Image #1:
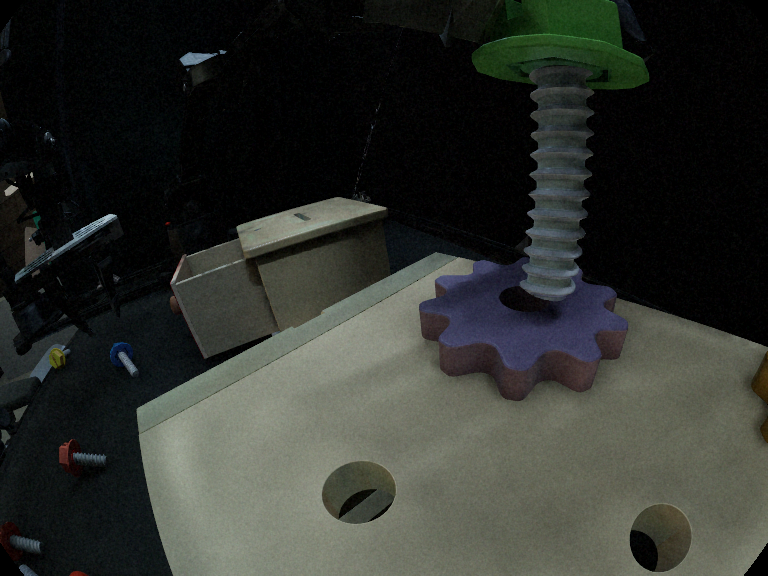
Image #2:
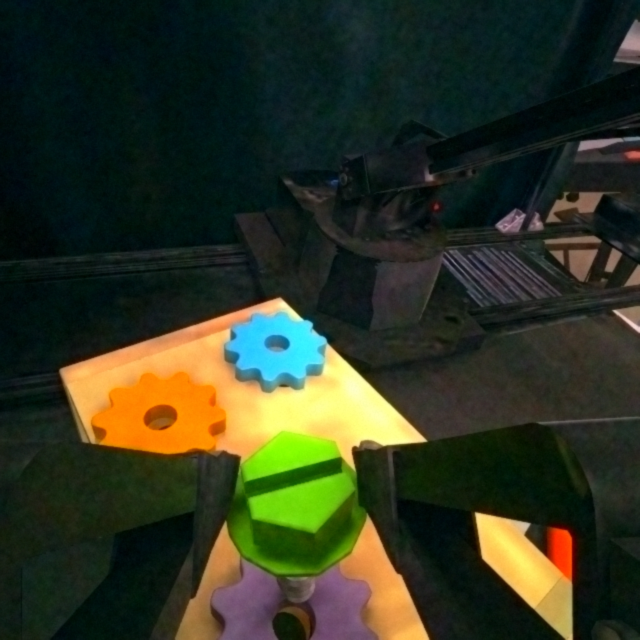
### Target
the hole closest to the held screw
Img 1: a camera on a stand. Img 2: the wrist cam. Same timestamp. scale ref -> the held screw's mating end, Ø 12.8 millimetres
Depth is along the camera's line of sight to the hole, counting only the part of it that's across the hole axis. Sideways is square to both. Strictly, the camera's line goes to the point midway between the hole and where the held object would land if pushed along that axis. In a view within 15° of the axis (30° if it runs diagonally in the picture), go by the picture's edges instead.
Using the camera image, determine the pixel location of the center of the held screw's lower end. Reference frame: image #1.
[542, 292]
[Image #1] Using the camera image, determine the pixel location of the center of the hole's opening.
[525, 297]
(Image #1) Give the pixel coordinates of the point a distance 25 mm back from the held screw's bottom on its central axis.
[556, 178]
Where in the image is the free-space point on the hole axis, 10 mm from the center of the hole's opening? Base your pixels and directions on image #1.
[527, 260]
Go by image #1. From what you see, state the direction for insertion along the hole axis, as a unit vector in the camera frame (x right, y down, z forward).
[0.14, 0.89, 0.44]
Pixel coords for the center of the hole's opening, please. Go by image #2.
[294, 620]
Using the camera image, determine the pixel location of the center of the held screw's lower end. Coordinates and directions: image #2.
[297, 583]
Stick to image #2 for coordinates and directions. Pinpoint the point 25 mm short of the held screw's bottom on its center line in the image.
[298, 546]
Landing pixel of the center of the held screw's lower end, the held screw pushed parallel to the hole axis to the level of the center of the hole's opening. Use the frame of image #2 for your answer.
[295, 591]
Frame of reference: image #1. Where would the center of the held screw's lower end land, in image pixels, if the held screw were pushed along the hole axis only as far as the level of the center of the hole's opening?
[540, 314]
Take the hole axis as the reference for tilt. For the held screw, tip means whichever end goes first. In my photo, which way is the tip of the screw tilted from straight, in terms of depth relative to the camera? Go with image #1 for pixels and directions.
Toward the camera
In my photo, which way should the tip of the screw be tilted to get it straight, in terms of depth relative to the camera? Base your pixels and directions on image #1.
Away from the camera
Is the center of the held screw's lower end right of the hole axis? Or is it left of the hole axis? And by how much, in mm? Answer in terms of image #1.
4.2 mm right
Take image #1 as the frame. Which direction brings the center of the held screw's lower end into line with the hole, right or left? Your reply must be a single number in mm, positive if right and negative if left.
-4.2
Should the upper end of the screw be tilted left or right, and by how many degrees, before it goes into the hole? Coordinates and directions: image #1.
Left, 5 degrees
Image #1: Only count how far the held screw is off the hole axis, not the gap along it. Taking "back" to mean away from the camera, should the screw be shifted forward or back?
back
